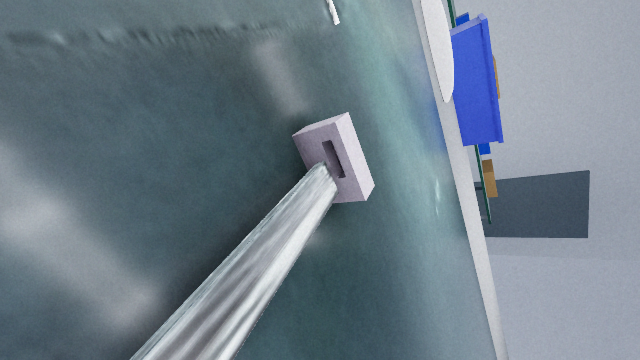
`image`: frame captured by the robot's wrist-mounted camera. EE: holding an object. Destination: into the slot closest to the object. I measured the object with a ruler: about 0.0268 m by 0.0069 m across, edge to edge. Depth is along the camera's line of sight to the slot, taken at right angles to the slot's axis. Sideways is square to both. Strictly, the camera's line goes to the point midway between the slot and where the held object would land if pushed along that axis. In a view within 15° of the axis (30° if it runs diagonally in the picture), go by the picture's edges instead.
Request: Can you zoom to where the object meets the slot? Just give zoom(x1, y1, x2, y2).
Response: zoom(190, 90, 370, 270)
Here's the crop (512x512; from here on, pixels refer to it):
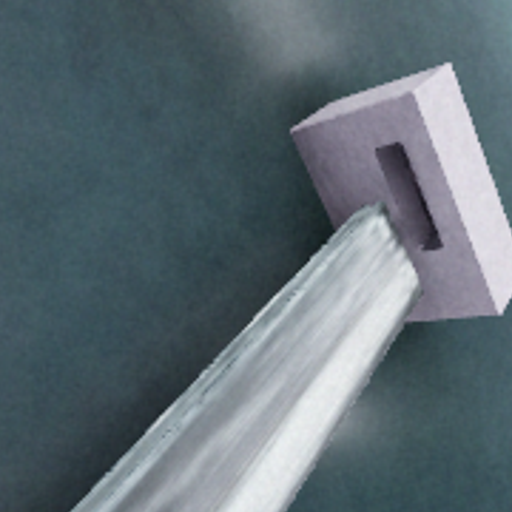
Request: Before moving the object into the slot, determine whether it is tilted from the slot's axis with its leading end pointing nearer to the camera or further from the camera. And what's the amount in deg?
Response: 4 degrees further
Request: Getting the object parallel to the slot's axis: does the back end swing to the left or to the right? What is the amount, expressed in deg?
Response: 2 degrees left
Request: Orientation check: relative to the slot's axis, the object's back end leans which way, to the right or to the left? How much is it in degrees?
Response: 2 degrees right
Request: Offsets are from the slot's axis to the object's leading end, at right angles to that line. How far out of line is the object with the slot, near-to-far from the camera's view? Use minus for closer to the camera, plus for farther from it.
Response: +12.9 mm
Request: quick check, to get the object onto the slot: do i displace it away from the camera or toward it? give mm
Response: toward the camera, 12.9 mm
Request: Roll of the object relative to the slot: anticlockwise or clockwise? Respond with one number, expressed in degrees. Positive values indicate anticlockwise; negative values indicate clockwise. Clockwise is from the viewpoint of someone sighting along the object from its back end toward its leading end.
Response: 0
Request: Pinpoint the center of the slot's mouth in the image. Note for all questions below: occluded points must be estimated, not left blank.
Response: (409, 199)
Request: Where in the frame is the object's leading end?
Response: (393, 250)
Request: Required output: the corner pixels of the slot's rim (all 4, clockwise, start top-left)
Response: (372, 149), (401, 141), (444, 248), (416, 252)
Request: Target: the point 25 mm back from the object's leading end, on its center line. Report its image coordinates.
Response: (350, 305)
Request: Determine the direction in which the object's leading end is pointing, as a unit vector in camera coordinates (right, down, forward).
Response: [0.39, -0.48, 0.78]
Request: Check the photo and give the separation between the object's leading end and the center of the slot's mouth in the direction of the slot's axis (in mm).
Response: 2.6
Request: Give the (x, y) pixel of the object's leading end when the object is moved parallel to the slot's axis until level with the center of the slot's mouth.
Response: (397, 245)
